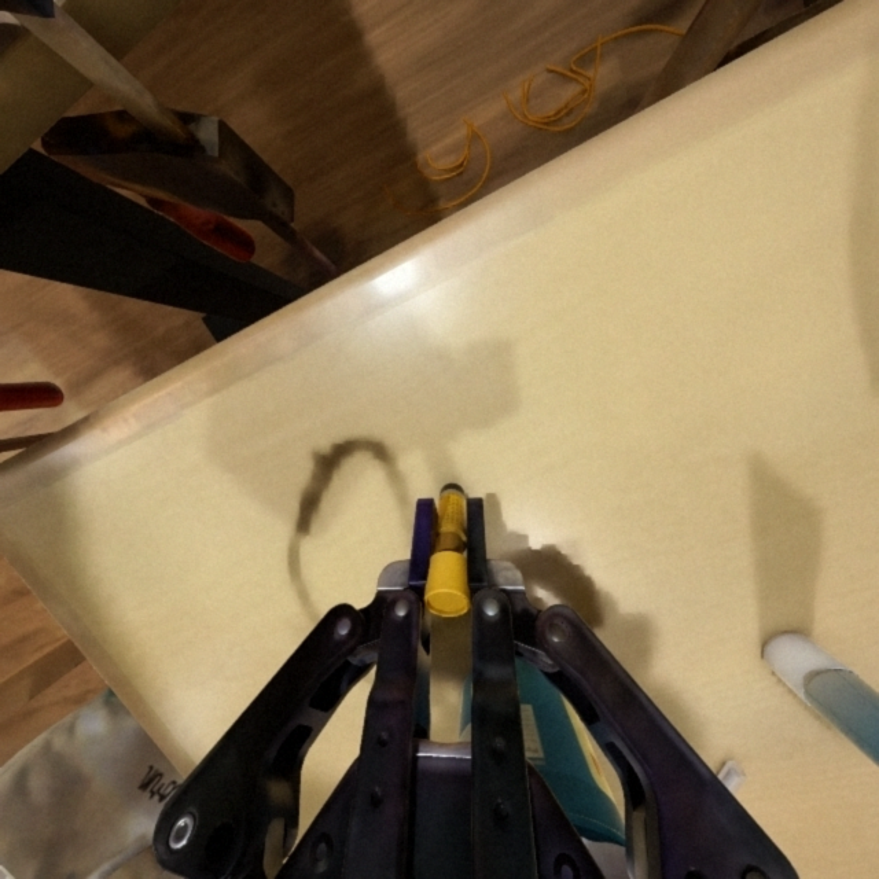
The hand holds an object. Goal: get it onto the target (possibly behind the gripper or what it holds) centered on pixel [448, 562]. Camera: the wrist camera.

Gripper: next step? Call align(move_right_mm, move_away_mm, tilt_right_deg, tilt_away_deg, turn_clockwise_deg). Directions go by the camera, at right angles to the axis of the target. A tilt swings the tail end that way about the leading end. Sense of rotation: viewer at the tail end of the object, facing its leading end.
align(-0.2, 1.7, 0, -18, 0)
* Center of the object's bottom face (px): [449, 563]
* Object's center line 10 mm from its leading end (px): [447, 589]
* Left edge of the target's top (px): [433, 561]
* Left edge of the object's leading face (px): [428, 562]
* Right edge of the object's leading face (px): [469, 565]
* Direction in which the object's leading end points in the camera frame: [0.07, -0.52, 0.85]
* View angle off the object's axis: 53°
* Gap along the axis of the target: 3.5 mm
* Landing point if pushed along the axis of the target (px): [449, 558]
